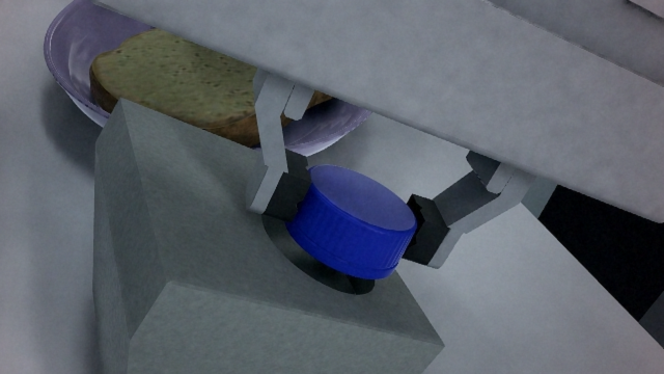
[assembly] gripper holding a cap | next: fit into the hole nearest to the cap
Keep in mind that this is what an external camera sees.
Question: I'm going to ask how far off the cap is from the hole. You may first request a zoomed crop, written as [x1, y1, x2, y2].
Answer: [200, 124, 450, 374]
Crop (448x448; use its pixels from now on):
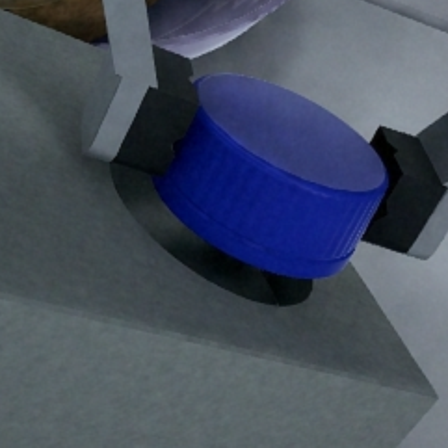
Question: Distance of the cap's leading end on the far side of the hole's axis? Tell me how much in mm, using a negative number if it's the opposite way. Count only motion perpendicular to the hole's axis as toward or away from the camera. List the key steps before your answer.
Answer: Leading end at [250, 209], hole at [214, 220]
Gap along the axis ≈ 6.2 mm
Pushed straight in, it lands at [232, 234]
Its miss has a component of 0.3 px toward the camera
Scale that way ≈ 2.16 px/mm
Offset = 0.3 / 2.16 = 0.1 mm
=> -0.1
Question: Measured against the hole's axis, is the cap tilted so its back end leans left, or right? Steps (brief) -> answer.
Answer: Leading end at [250, 209]
10 mm back along its center line: [274, 165]
If it were straight, that would be at [281, 168]
The difference has a component of 7.2 px left
At about 5.5 px/mm, that's 7.2 / 5.5 = 1.3 mm
Its back end leans asin(1.3 / 10) = 7° that way, so its leading end points right
=> left
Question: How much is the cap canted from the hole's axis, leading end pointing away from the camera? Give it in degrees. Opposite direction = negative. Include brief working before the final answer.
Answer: Leading end at [250, 209]
10 mm back along its center line: [274, 165]
If it were straight, that would be at [281, 168]
The difference has a component of 1.2 px toward the camera
At about 1.86 px/mm, that's 1.2 / 1.86 = 0.6 mm
Its back end leans asin(0.6 / 10) = 3° that way, so its leading end points away from the camera
=> 3
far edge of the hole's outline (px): [241, 185]
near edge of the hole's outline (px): [181, 263]
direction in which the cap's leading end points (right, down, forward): [-0.42, 0.82, 0.38]
